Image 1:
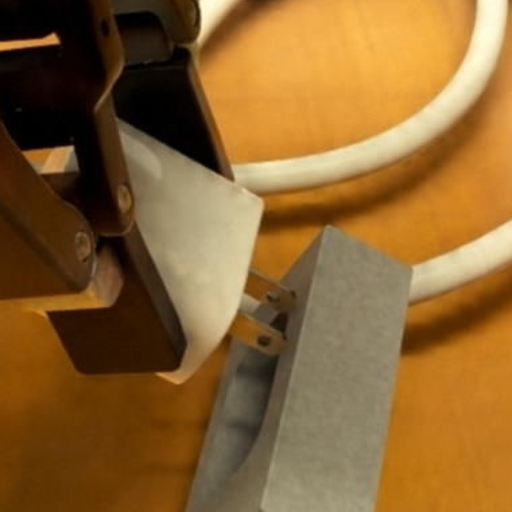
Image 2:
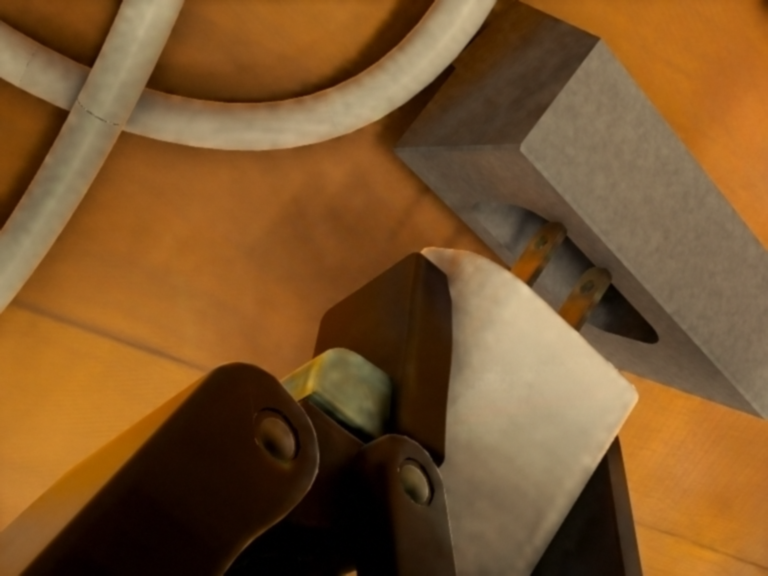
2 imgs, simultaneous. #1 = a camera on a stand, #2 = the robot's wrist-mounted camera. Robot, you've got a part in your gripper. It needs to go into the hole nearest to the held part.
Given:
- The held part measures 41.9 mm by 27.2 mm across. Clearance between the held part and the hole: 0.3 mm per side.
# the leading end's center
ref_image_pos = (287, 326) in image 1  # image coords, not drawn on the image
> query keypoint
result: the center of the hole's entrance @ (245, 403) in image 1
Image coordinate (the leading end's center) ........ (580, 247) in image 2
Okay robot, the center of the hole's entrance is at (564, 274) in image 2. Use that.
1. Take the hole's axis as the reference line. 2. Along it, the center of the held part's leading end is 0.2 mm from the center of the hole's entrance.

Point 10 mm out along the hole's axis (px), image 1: (203, 382)
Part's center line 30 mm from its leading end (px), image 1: (162, 258)
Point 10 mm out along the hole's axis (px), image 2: (534, 314)
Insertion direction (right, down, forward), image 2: [0.60, -0.78, 0.16]
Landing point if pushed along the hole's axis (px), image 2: (581, 246)
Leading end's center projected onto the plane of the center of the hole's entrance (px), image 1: (288, 326)

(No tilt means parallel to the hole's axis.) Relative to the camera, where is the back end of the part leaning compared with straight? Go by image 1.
Toward the camera

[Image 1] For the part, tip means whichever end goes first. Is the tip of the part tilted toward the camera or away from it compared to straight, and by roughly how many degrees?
Away from the camera, 3°

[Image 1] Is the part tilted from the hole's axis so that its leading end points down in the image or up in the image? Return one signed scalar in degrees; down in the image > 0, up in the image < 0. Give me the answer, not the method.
1

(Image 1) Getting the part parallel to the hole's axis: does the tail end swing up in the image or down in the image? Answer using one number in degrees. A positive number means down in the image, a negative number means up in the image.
1

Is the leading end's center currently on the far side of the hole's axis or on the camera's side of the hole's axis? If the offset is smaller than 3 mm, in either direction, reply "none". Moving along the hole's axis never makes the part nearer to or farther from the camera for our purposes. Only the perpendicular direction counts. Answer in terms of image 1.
Camera's side

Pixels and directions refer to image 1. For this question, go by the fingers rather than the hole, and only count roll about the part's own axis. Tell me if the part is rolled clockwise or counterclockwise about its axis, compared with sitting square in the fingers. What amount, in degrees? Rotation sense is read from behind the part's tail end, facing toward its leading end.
Counterclockwise, 2°

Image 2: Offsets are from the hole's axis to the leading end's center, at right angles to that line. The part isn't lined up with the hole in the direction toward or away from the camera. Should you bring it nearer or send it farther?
Farther

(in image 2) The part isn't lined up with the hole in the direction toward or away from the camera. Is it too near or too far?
Too near
